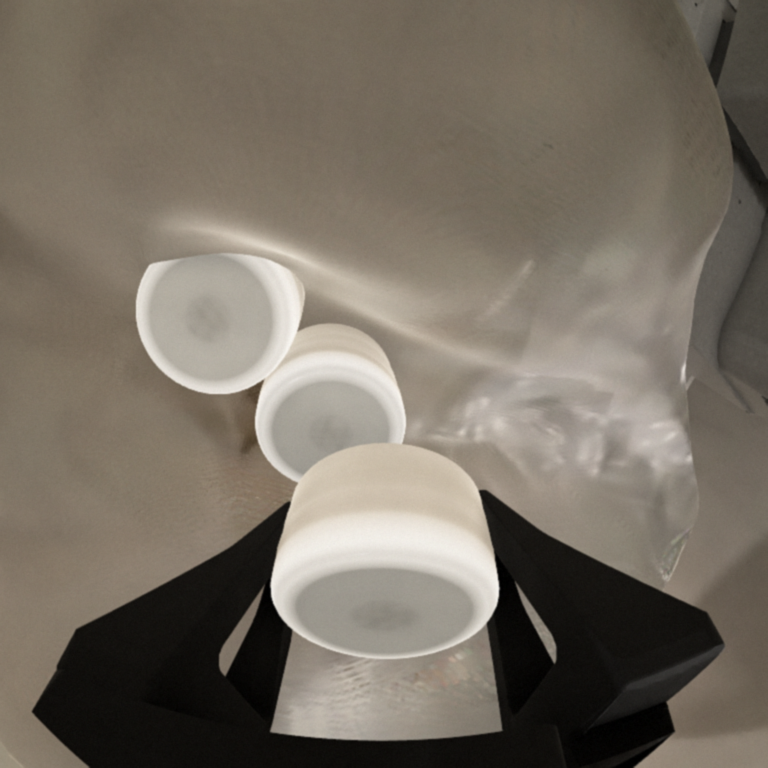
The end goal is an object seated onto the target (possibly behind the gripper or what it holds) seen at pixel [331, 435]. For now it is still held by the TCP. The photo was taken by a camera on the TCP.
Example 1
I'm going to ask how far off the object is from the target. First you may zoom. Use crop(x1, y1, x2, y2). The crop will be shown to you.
crop(160, 340, 520, 700)
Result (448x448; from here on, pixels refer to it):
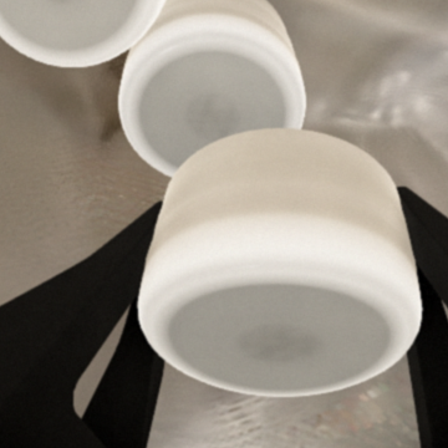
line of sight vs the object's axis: 46°
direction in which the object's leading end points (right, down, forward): [0.02, -0.44, 0.90]
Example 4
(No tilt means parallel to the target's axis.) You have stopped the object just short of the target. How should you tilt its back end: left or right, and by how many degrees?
Right, 9°
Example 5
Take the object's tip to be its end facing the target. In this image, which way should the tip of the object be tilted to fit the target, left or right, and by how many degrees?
Left, 9 degrees
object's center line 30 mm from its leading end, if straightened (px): (305, 337)
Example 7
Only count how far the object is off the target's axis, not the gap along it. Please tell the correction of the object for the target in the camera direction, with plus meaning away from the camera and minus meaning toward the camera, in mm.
-8.8 mm
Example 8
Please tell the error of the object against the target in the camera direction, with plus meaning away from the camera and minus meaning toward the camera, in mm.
+8.8 mm
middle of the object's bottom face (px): (281, 225)
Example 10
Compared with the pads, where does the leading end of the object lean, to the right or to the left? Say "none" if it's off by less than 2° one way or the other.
none
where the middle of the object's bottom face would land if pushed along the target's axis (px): (264, 139)
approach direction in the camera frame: [-0.14, -0.43, 0.89]
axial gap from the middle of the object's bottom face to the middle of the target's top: 33.7 mm
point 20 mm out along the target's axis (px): (216, 164)
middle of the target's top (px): (213, 118)
